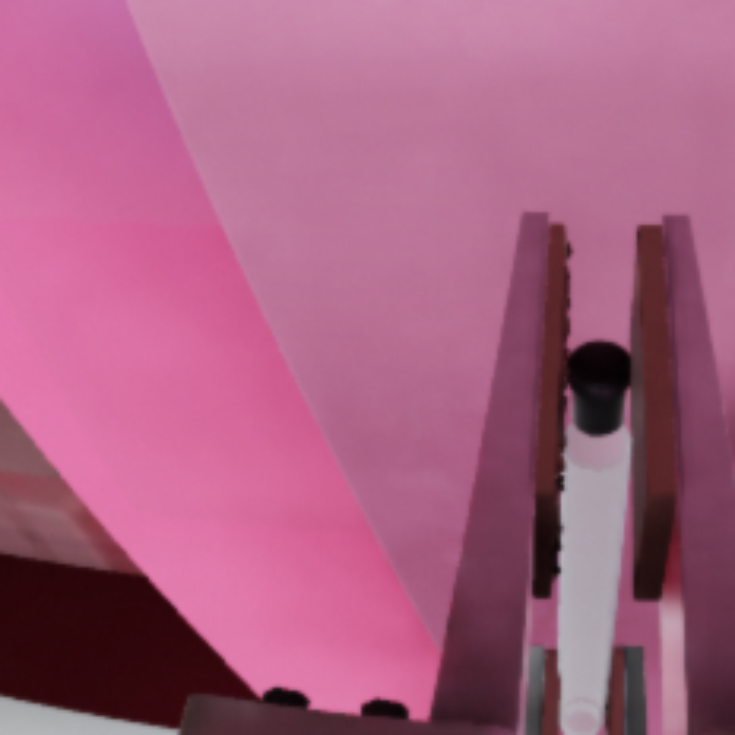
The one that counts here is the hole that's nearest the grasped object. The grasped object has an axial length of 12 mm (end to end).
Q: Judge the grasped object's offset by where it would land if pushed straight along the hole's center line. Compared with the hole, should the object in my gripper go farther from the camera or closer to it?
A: It should go closer to the camera.
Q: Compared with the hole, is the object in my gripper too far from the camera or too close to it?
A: It's too far from the camera.
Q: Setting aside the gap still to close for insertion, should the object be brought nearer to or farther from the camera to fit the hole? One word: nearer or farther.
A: nearer
